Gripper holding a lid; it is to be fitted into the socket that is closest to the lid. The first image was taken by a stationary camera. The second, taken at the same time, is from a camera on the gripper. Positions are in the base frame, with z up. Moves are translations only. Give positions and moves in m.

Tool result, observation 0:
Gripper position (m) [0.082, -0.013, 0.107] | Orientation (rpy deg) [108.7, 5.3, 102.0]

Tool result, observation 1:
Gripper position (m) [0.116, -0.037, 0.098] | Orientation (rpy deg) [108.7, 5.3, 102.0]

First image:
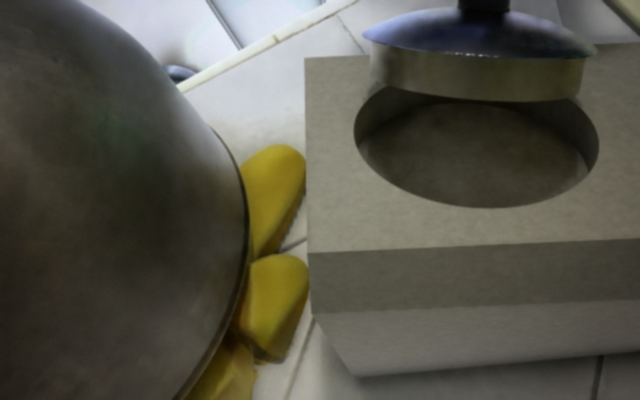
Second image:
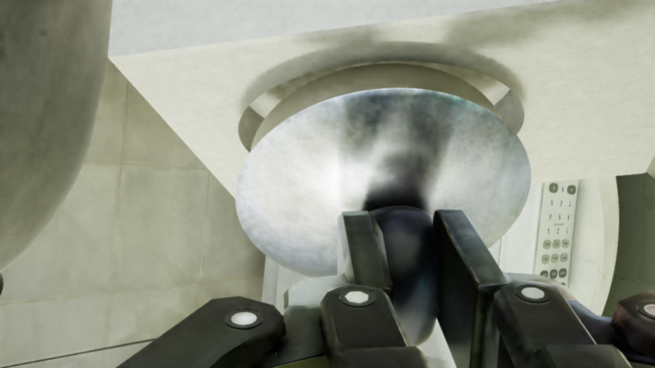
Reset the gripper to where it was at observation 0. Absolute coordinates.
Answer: [0.082, -0.013, 0.107]
